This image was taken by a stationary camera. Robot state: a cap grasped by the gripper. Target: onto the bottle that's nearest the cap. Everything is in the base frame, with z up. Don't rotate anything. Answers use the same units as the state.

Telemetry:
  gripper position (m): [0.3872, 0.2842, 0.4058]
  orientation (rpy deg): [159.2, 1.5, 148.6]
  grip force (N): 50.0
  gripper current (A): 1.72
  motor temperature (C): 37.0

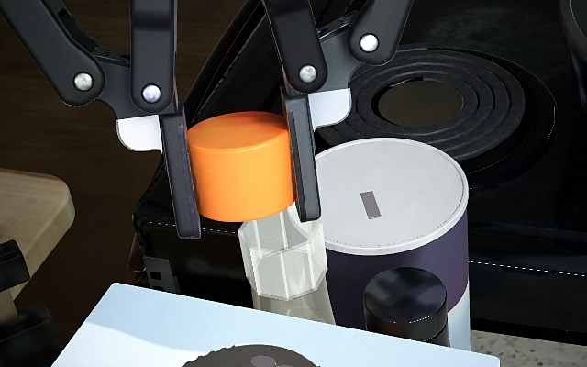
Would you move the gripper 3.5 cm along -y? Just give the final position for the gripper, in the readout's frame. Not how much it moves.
[0.3872, 0.2492, 0.4058]
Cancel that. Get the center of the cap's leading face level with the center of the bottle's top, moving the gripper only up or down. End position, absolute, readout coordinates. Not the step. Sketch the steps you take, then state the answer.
Now at [0.3872, 0.2842, 0.4058]
Move by [0.0000, 0.0000, -0.0132]
x: 0.3872 + 0.0000 = 0.3872
y: 0.2842 + 0.0000 = 0.2842
z: 0.4058 - 0.0132 = 0.3926
Answer: [0.3872, 0.2842, 0.3926]
